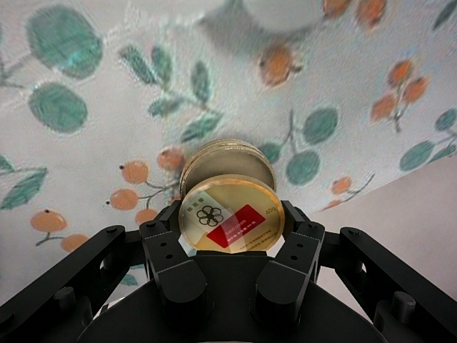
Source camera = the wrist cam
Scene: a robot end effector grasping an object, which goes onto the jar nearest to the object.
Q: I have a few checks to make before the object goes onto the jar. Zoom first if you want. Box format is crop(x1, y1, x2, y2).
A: crop(110, 80, 340, 310)
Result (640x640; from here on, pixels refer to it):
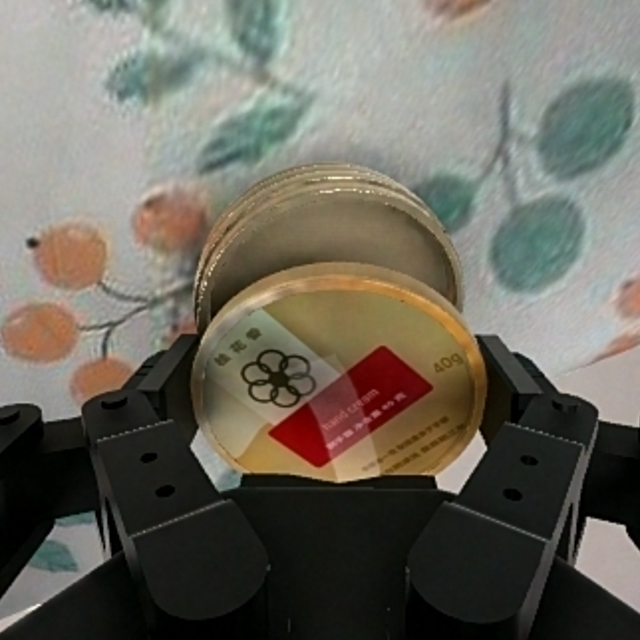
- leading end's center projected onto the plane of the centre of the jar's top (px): (332, 365)
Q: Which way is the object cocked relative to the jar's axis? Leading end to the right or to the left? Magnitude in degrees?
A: 11° right
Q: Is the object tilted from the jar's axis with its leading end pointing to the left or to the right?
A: right
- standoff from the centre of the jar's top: 8.4 mm
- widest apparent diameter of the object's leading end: 285 px
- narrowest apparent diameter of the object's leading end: 220 px
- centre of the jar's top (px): (336, 318)
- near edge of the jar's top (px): (298, 196)
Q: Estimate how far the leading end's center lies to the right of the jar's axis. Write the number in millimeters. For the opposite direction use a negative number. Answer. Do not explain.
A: -5.2
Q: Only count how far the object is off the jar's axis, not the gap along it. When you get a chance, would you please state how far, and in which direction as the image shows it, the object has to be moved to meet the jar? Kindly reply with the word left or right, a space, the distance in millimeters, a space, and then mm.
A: right 5.2 mm
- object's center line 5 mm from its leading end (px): (338, 399)
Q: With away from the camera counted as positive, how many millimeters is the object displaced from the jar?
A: 14.6 mm
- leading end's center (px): (338, 385)
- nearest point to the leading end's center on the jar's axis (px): (343, 336)
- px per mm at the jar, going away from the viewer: 3.1
